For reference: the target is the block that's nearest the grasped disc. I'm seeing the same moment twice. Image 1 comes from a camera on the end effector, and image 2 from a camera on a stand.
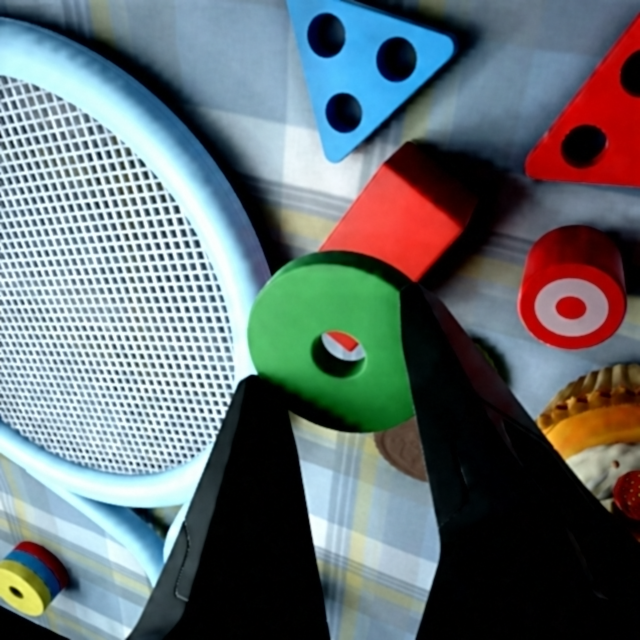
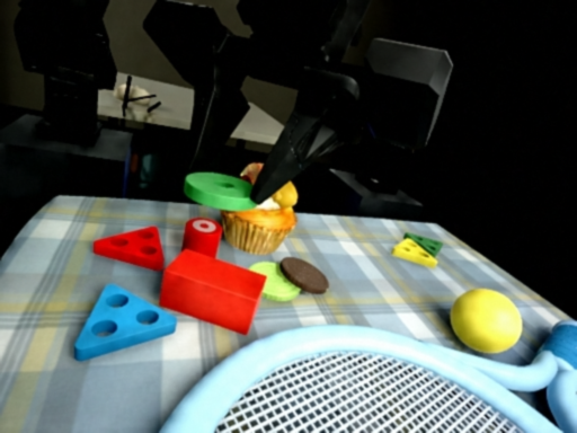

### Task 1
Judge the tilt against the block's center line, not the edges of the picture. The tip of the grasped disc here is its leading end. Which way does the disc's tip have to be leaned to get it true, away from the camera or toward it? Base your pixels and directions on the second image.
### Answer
Away
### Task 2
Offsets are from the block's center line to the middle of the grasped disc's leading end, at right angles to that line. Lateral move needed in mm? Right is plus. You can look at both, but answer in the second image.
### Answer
7.9 mm
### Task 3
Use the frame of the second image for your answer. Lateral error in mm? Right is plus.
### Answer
-7.9 mm
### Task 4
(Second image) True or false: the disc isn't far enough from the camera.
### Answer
False
